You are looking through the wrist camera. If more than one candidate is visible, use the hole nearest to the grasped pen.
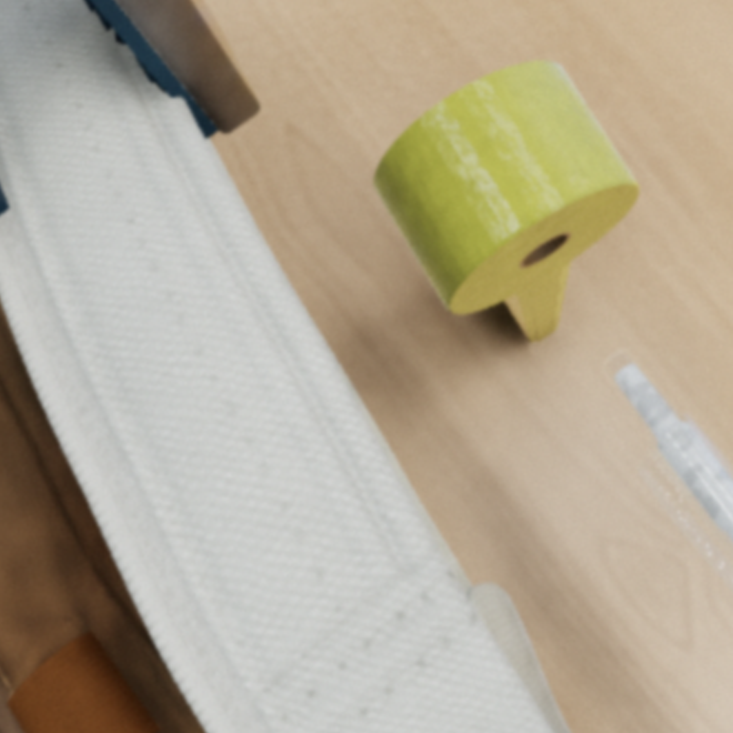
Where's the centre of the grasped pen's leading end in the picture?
(613, 357)

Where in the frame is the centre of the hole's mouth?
(545, 250)

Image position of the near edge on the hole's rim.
(541, 245)

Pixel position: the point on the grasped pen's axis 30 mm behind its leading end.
(721, 496)

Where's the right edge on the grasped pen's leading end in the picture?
(627, 347)

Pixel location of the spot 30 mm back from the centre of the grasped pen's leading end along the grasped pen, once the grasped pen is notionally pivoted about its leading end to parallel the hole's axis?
(711, 506)

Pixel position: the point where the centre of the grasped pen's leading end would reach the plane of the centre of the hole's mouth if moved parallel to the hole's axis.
(547, 253)

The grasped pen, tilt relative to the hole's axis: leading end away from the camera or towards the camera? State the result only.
Away

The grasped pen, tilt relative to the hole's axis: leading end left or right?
Left

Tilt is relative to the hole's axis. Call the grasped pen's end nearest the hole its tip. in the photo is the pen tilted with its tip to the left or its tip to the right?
left

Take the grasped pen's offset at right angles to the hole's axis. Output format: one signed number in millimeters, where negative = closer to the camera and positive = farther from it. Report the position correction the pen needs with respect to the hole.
-2.5

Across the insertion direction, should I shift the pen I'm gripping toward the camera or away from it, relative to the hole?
I should shift it toward the camera.
